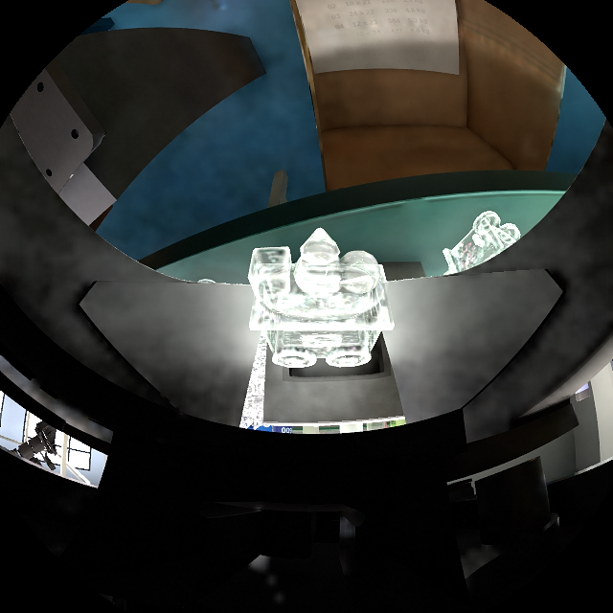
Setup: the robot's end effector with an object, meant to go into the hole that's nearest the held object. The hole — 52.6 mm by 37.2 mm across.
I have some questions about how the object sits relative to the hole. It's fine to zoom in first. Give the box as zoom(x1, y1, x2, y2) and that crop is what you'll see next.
zoom(160, 170, 430, 440)
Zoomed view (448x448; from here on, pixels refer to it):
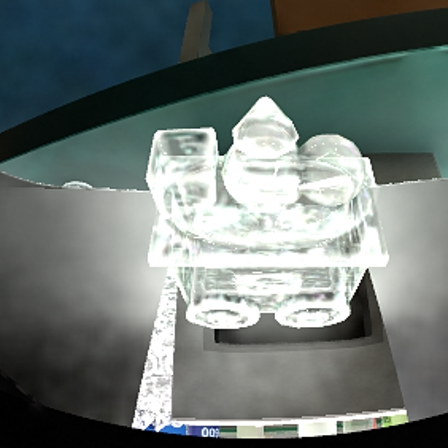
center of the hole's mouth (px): (291, 290)
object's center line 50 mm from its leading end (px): (262, 192)
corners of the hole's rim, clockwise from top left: (216, 246), (359, 239), (373, 338), (214, 345)
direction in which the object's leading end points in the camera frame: [0.08, 0.53, 0.85]
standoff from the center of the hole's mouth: 4 mm
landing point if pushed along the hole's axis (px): (267, 287)
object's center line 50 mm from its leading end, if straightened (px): (262, 196)

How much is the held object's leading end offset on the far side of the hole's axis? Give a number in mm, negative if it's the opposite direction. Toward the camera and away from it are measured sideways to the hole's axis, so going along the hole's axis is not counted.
1

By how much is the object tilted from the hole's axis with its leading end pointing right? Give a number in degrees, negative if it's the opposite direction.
0.1

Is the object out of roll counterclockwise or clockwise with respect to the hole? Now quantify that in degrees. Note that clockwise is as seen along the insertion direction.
clockwise, 0.9°
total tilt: 1.3°
